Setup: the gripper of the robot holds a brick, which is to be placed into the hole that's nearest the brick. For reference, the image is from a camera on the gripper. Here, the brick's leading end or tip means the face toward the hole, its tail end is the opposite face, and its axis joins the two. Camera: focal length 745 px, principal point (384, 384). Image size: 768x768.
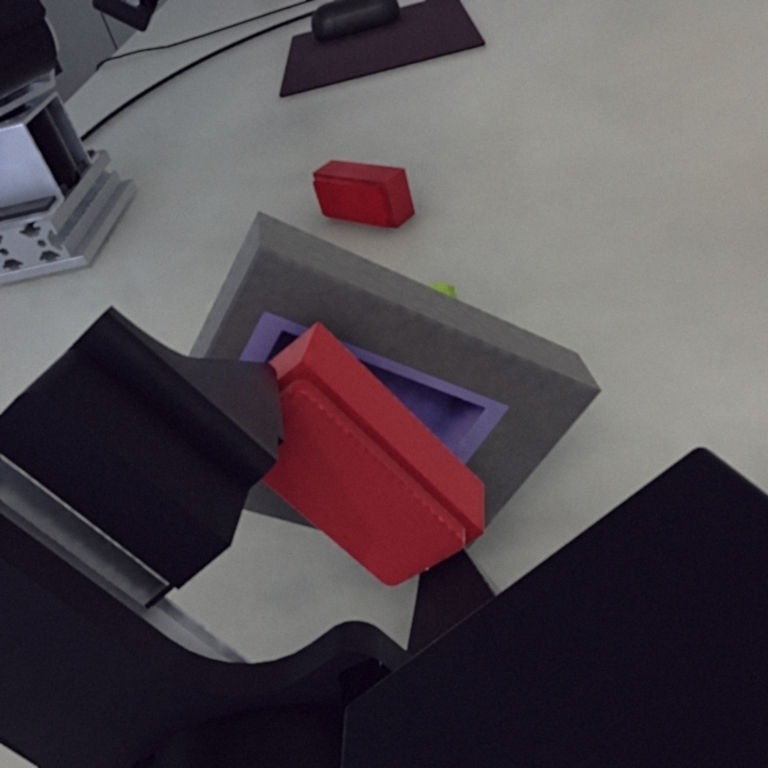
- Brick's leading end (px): (361, 438)
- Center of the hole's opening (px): (362, 414)
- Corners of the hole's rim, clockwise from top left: (282, 329), (486, 407), (428, 484), (231, 421)
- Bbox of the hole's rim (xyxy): [231, 329, 486, 484]
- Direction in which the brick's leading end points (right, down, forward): [0.11, -0.52, 0.85]
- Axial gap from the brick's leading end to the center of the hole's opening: 14.0 mm
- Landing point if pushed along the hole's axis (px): (355, 406)
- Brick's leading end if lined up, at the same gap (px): (368, 447)
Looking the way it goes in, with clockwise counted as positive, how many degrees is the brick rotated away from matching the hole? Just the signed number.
+17.8
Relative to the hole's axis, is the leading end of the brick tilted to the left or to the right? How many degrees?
14.0° right
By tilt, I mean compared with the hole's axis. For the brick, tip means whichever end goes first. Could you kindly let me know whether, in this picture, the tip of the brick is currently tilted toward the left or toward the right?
The tip is tilted toward the right.
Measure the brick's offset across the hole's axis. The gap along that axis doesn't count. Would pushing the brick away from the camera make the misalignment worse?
No
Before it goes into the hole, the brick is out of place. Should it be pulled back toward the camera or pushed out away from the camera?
Pushed out
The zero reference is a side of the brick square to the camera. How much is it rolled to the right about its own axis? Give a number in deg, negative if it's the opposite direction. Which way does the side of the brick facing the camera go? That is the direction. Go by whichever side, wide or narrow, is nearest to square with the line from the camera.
35.7
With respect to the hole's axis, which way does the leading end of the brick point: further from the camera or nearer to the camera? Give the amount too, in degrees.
6.7° further
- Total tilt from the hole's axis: 15.5°
